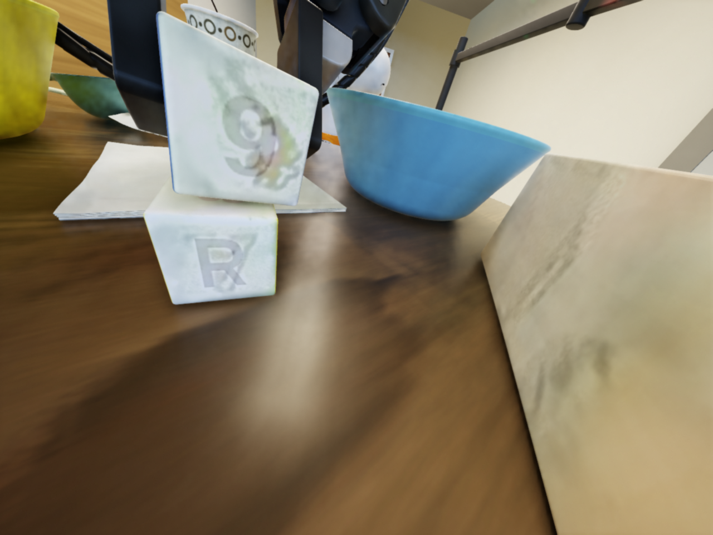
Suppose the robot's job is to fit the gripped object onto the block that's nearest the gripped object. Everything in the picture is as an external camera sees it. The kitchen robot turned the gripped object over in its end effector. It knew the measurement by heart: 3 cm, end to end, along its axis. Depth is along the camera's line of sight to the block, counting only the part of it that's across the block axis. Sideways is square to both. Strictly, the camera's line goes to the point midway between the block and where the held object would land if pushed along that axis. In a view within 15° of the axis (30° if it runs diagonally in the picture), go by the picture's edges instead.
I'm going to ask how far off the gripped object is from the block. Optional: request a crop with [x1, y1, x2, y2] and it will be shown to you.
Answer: [90, 20, 340, 270]
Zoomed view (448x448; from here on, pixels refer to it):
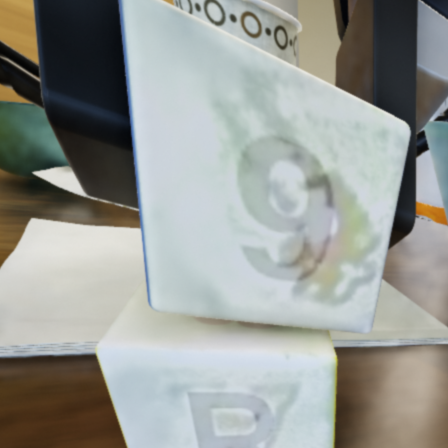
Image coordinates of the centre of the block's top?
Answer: (233, 313)
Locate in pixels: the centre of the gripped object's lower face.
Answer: (258, 292)
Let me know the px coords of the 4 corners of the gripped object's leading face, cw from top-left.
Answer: (142, 247), (321, 280), (373, 337), (149, 314)
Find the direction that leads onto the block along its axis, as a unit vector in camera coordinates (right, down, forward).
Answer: [-0.22, 0.80, 0.56]
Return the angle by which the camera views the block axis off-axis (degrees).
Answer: 69
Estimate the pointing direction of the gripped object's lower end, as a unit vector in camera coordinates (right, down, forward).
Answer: [-0.32, 0.81, 0.49]
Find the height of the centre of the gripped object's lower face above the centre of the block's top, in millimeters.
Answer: 3
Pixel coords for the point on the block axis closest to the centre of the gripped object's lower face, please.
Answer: (230, 297)
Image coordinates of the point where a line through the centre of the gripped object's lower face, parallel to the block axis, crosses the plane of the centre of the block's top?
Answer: (260, 307)
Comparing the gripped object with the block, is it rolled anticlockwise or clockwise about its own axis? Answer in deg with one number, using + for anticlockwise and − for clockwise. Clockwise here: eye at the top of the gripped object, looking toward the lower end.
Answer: +11
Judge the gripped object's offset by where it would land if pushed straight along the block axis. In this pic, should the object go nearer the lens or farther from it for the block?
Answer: Nearer
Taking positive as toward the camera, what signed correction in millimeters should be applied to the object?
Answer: +4 mm
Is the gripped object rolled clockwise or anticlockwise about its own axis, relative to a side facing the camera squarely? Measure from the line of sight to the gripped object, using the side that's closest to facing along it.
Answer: Anticlockwise
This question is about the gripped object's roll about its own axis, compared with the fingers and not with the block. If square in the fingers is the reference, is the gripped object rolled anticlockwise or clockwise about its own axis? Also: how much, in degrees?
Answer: 4 degrees anticlockwise
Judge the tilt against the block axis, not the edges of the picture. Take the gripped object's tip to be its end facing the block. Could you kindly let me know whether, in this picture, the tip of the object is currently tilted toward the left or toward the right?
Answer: The tip is tilted toward the left.
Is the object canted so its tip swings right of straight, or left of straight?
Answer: Left
